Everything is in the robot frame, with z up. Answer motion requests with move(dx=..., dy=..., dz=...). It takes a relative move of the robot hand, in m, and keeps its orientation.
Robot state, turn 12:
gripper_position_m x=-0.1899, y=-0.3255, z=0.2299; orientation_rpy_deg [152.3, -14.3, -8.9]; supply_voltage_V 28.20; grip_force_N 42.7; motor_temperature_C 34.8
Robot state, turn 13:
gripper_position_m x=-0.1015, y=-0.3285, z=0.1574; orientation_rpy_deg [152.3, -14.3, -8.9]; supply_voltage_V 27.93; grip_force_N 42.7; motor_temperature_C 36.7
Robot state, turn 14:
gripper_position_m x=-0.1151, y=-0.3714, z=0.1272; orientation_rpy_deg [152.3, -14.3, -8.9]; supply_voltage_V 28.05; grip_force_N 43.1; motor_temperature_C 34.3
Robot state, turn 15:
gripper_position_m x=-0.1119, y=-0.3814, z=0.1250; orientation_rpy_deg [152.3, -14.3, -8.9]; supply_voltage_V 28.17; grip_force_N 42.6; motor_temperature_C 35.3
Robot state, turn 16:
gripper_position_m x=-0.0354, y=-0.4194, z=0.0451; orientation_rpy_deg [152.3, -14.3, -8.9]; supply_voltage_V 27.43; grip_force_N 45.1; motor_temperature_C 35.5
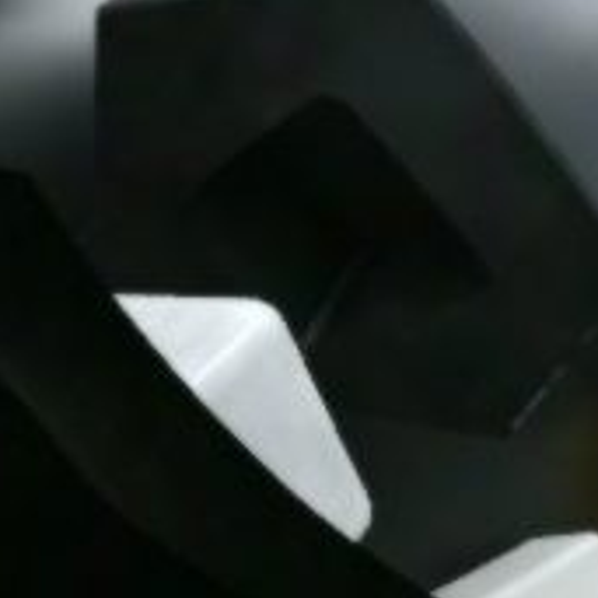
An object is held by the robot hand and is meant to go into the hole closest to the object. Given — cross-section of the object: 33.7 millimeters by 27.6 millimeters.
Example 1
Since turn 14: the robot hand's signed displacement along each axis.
x=0.0797, y=-0.0480, z=-0.0821
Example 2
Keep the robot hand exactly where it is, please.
move(dx=0.0000, dy=0.0000, dz=0.0000)
